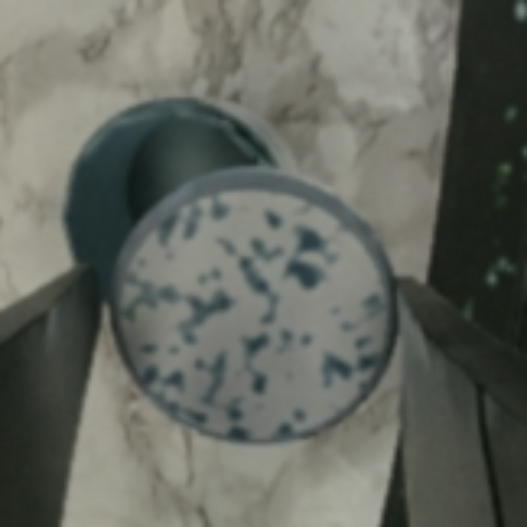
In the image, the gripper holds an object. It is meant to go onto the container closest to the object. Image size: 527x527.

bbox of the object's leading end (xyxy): [119, 167, 394, 428]
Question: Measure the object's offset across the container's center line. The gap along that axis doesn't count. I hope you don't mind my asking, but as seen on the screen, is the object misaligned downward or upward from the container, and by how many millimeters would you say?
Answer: Downward, 16.8 mm
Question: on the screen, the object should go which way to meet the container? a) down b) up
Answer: b
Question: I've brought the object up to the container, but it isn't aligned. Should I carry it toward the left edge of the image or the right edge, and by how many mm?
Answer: The left edge, 24.4 mm
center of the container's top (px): (166, 222)
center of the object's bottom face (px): (255, 306)
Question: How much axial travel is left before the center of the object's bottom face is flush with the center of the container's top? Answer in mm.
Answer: Hard to tell from this far: about 8 to 26 mm. A closer look would help.
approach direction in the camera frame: [0.09, -0.15, 0.98]
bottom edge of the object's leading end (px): (256, 428)
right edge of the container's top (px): (281, 224)
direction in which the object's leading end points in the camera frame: [0.03, -0.19, 0.98]
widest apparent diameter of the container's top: 225 px
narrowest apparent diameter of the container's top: 212 px
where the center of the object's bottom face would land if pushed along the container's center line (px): (262, 289)
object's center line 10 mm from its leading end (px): (252, 321)
